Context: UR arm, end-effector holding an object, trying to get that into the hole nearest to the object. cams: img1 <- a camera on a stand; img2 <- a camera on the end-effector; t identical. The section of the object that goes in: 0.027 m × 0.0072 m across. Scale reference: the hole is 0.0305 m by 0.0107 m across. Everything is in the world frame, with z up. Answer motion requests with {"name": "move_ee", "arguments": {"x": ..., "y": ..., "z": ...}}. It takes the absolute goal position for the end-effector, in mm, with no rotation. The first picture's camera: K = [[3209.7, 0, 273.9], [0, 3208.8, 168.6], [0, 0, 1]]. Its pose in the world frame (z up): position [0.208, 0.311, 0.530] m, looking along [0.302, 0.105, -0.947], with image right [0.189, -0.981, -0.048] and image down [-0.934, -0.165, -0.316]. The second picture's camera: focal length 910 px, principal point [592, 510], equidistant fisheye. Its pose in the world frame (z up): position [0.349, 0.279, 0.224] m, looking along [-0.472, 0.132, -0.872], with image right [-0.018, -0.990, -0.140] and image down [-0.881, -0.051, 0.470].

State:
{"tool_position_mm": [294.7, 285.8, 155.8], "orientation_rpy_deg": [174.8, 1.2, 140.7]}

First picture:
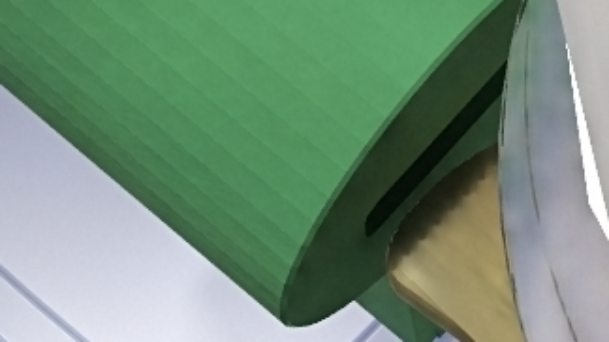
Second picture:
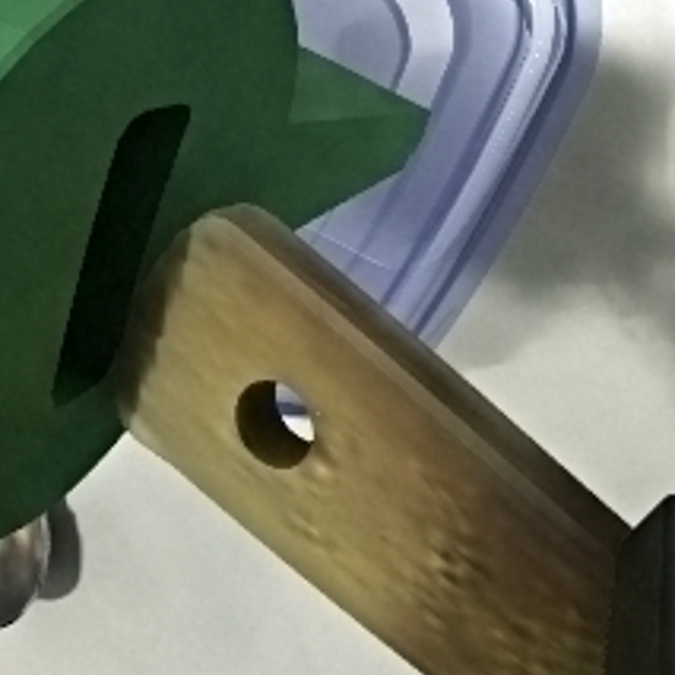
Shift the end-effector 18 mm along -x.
{"name": "move_ee", "arguments": {"x": 276.7, "y": 285.8, "z": 155.8}}

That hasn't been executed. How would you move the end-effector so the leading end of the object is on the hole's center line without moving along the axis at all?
{"name": "move_ee", "arguments": {"x": 297.8, "y": 283.9, "z": 160.7}}

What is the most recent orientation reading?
[174.8, 1.2, 140.7]
